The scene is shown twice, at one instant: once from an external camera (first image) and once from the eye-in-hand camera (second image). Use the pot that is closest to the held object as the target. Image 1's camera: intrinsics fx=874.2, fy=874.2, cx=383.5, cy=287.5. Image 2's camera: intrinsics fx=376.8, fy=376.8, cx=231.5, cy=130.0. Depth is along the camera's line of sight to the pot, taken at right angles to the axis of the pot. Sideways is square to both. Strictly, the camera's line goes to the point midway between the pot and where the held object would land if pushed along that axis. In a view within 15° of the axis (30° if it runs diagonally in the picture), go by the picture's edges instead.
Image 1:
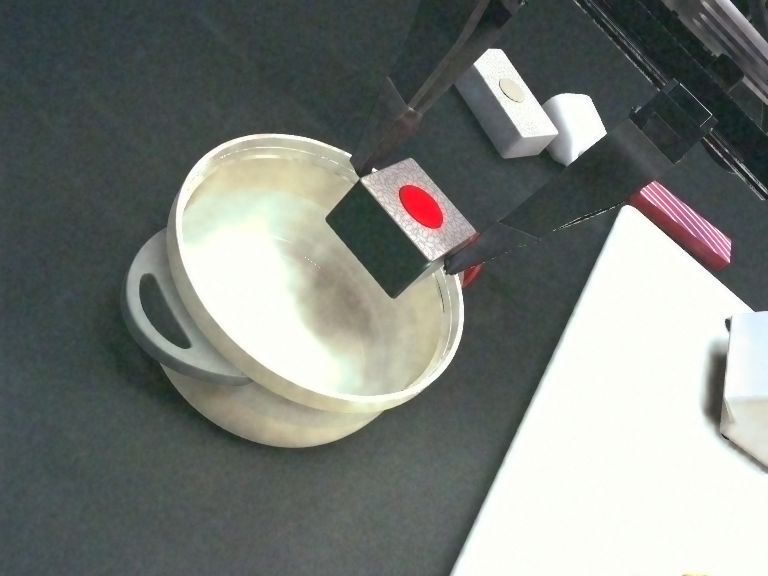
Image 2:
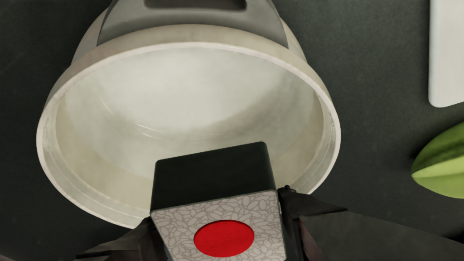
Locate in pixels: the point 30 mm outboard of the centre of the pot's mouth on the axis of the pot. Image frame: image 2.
[196, 235]
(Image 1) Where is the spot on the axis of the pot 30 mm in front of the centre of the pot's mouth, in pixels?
[371, 207]
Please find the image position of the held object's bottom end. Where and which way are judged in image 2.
[220, 185]
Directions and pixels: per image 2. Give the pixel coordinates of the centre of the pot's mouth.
[195, 165]
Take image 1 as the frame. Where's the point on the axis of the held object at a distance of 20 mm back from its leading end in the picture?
[417, 210]
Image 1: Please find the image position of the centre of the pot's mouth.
[331, 256]
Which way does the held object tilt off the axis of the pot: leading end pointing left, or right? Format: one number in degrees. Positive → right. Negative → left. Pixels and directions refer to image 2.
0
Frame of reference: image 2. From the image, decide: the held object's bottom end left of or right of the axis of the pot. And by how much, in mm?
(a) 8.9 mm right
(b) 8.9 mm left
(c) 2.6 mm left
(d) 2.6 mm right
a
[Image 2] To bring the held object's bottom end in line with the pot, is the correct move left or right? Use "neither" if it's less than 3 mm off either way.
left
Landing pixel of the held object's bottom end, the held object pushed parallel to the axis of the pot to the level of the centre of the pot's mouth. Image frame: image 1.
[361, 270]
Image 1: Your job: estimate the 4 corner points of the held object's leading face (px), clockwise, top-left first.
[321, 220], [375, 195], [439, 269], [391, 302]
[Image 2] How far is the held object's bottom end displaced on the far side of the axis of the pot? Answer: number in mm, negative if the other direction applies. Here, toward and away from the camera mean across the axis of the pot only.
-8.7
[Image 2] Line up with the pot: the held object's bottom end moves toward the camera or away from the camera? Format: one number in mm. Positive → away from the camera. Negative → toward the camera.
8.7
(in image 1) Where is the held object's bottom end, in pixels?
[383, 245]
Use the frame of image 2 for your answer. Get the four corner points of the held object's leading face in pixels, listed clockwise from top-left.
[153, 158], [265, 137], [276, 209], [183, 225]
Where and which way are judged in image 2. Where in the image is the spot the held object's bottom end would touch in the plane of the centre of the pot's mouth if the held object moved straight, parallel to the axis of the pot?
[217, 150]
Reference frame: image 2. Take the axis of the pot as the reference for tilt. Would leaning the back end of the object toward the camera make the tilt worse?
Yes
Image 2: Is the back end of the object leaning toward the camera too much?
Yes
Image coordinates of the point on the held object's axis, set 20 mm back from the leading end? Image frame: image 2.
[223, 233]
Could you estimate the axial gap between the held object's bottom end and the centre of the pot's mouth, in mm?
16.1 mm
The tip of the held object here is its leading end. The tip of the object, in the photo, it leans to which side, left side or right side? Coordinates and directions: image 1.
left
